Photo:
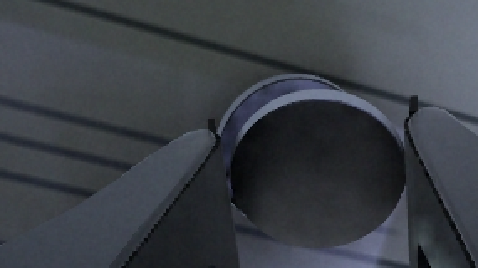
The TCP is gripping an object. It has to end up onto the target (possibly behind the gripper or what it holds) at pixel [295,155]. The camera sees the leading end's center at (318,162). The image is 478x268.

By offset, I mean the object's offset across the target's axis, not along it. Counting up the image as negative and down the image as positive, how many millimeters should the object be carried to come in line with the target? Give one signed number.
+2.4 mm
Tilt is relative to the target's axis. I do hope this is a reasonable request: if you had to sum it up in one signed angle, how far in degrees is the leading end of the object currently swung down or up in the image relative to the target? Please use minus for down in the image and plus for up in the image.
+15°
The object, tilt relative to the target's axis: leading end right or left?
Right
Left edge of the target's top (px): (215,161)
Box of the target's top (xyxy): [216, 77, 372, 232]
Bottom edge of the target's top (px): (297,232)
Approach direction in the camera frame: [-0.27, -0.21, 0.94]
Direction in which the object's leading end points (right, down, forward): [-0.06, -0.47, 0.88]
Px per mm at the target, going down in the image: 7.8
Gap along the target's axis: 12.3 mm
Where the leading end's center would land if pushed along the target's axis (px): (295,136)
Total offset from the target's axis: 2.4 mm
